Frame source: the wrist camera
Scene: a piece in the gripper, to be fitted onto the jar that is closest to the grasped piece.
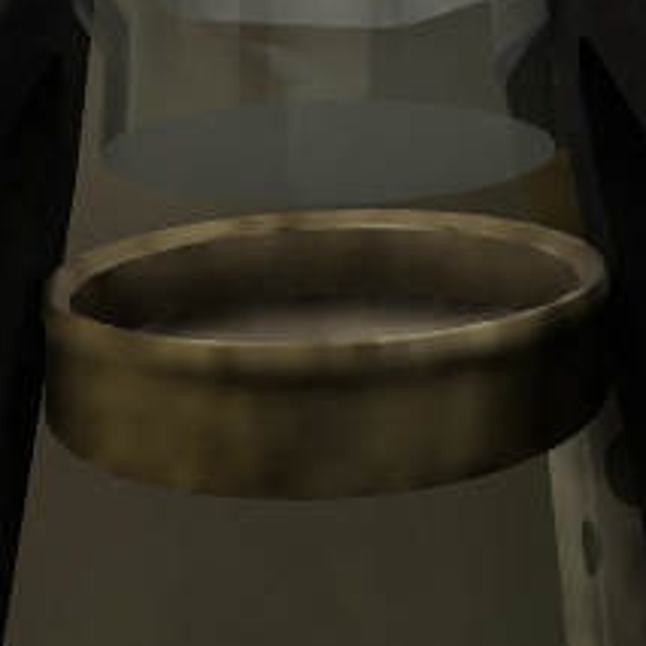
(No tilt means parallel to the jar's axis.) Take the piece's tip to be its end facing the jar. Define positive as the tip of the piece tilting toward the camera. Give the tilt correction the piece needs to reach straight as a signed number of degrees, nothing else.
-20
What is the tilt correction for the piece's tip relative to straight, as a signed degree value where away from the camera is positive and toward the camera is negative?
+20°
